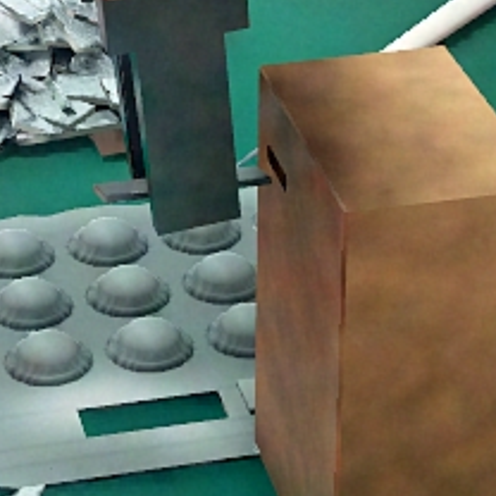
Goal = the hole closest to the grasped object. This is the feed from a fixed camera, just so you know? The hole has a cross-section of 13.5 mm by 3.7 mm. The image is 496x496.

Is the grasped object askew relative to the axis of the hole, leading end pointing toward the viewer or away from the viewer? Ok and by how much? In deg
1° away
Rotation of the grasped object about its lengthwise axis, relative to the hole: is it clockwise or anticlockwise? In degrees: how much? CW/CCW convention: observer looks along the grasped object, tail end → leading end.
17° anticlockwise
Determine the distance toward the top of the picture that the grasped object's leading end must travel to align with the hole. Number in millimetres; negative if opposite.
1.0
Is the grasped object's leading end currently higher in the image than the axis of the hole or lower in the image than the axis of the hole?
Lower
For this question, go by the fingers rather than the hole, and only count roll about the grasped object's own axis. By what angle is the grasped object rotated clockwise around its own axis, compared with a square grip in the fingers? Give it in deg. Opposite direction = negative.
-17
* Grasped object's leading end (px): x=263, y=174
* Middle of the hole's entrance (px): x=277, y=168
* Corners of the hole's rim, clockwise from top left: x=267, y=143, x=286, y=176, x=286, y=193, x=267, y=159
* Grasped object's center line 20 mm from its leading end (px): x=161, y=186
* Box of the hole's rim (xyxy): [267, 143, 286, 193]
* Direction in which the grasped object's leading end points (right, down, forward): [0.98, -0.11, 0.18]
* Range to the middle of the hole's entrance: 42.4 cm
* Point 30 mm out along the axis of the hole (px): x=122, y=186
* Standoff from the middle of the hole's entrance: 2.6 mm
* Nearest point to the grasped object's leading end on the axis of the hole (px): x=263, y=169
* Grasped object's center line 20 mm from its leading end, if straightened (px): x=161, y=186
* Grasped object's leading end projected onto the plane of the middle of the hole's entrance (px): x=277, y=173
